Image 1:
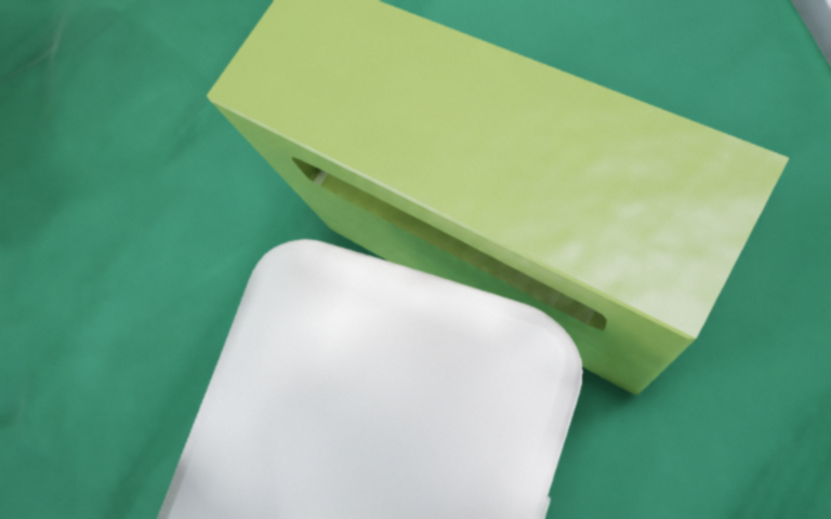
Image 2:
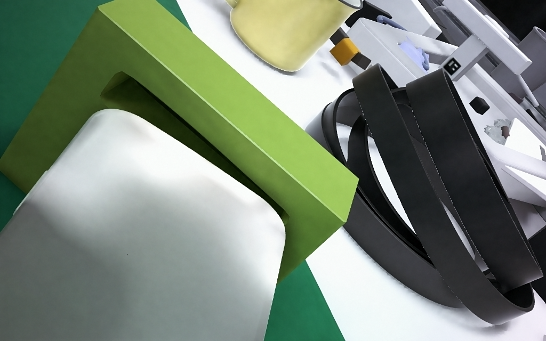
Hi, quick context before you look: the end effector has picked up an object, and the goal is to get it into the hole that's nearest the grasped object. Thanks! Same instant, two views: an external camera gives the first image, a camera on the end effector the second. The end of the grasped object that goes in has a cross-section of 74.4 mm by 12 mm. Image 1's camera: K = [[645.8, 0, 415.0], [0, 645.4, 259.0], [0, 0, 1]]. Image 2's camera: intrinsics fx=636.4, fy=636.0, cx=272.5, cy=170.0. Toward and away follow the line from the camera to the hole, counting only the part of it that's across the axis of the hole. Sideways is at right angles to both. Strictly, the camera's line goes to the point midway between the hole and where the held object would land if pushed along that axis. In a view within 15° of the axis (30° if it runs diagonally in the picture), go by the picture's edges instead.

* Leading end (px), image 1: (422, 273)
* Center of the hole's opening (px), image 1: (437, 238)
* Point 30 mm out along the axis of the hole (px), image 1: (365, 357)
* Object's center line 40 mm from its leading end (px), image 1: (358, 459)
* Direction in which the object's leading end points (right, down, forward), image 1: [0.33, -0.94, 0.14]
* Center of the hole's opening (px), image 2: (196, 157)
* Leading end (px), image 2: (196, 166)
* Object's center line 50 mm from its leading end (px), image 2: (150, 270)
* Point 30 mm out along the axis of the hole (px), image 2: (162, 194)
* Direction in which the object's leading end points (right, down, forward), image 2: [0.15, -0.57, 0.80]
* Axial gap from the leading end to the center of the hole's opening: 0.88 cm
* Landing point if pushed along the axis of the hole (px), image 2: (204, 156)
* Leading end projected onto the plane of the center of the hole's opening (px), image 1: (443, 238)
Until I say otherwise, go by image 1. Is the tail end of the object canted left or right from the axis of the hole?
Right
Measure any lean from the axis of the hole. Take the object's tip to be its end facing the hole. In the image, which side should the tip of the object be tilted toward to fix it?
Right
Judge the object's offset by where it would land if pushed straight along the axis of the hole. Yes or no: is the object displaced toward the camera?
Yes
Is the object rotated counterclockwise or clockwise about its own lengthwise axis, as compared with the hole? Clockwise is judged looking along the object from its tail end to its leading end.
Counterclockwise
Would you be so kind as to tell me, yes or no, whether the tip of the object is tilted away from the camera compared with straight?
No
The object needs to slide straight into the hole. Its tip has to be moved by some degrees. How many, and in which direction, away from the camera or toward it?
2 degrees, away from the camera.
